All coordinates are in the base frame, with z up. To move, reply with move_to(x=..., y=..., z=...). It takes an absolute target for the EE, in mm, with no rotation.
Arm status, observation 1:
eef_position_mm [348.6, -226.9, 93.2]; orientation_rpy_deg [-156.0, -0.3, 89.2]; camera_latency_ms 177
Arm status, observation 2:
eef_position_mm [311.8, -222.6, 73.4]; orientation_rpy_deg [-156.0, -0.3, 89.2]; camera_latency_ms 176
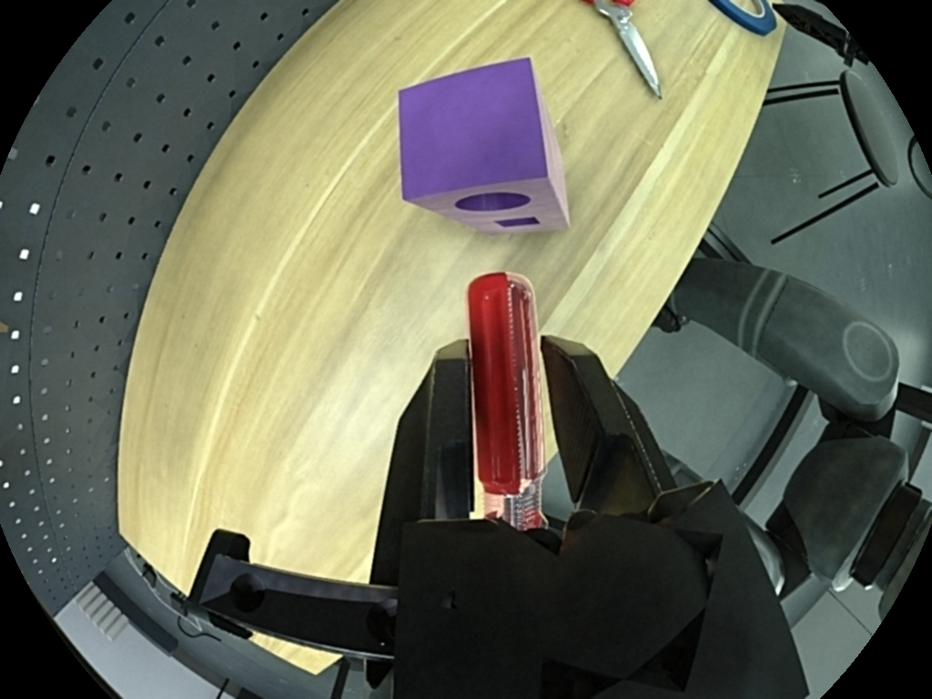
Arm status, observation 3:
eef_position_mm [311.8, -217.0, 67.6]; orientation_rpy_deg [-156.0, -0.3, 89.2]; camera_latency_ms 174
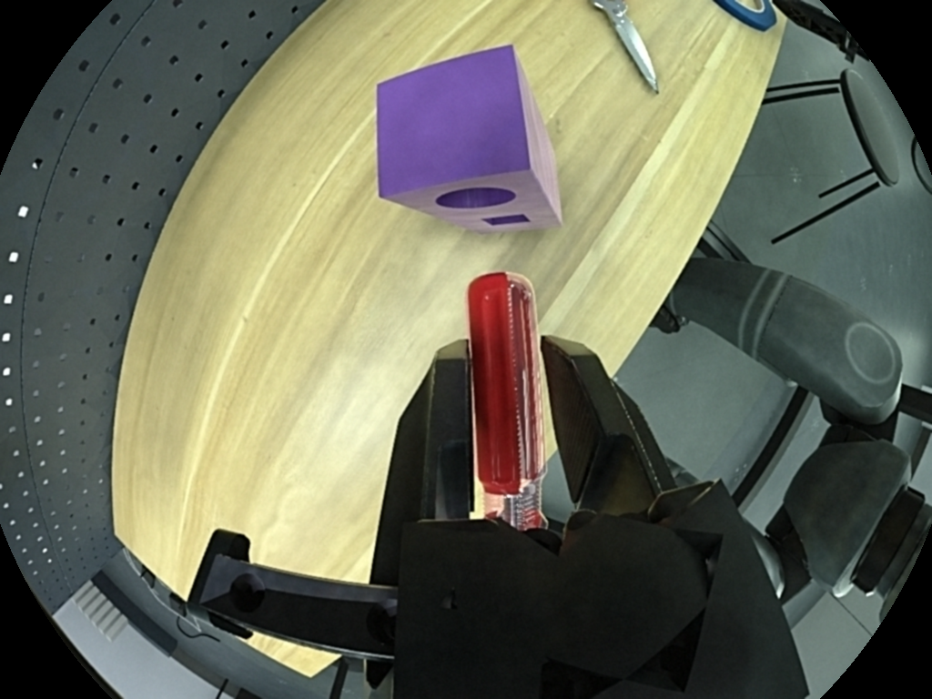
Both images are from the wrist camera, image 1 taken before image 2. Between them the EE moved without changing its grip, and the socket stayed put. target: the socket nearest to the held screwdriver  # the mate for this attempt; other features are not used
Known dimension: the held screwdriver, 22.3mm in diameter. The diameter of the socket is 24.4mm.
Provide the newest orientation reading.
[-156.0, -0.3, 89.2]
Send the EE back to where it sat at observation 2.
move_to(x=311.8, y=-222.6, z=73.4)
